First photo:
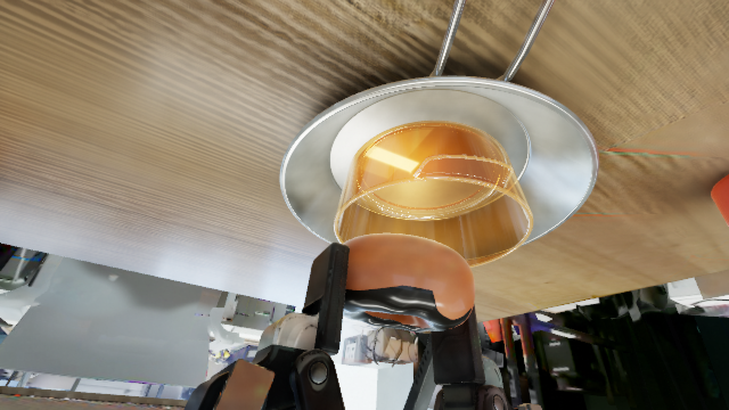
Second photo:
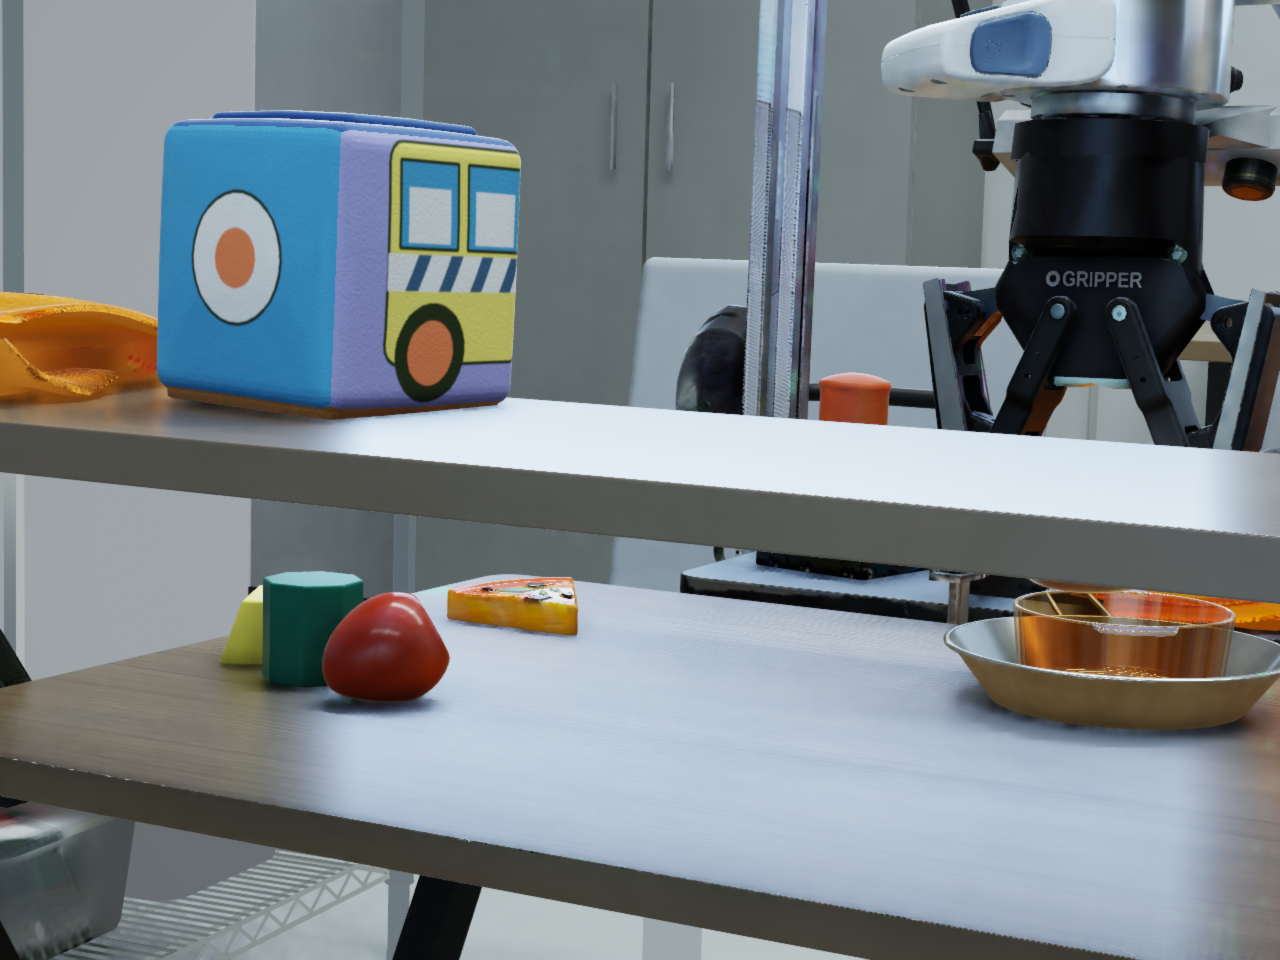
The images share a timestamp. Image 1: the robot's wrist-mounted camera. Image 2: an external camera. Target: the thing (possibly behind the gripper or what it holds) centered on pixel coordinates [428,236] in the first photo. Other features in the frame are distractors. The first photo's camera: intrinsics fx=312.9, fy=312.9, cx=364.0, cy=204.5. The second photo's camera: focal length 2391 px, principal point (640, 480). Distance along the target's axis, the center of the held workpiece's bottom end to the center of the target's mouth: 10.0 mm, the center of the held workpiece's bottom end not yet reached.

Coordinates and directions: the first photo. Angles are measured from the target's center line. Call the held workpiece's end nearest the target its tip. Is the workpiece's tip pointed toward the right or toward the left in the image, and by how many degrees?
Toward the right, 4°
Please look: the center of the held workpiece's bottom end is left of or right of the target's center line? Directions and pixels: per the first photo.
left
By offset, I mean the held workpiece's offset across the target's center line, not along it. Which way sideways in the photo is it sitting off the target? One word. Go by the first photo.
left
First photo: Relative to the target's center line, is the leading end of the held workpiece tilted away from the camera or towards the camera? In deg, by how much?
towards, 6 degrees
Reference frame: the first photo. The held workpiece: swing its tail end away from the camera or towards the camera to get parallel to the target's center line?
towards
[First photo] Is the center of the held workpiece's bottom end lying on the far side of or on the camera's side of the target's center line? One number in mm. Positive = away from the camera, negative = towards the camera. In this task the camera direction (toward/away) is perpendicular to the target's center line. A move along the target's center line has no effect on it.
-5.4
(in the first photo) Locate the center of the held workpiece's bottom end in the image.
(399, 251)
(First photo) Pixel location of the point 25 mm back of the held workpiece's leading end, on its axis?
(394, 312)
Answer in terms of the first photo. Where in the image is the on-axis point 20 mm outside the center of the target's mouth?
(430, 279)
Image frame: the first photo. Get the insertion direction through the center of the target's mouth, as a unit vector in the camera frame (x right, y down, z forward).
[0.07, -0.83, 0.55]
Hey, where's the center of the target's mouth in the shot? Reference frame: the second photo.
(1123, 607)
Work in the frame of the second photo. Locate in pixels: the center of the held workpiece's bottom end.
(1089, 580)
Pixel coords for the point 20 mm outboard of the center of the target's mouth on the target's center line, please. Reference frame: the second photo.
(1126, 556)
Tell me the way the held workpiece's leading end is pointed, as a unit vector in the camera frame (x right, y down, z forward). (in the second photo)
[0.02, 0.97, 0.23]
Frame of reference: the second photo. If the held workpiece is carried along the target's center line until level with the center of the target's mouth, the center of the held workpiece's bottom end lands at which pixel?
(1088, 605)
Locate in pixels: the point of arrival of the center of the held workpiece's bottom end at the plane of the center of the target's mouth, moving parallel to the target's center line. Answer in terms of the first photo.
(399, 231)
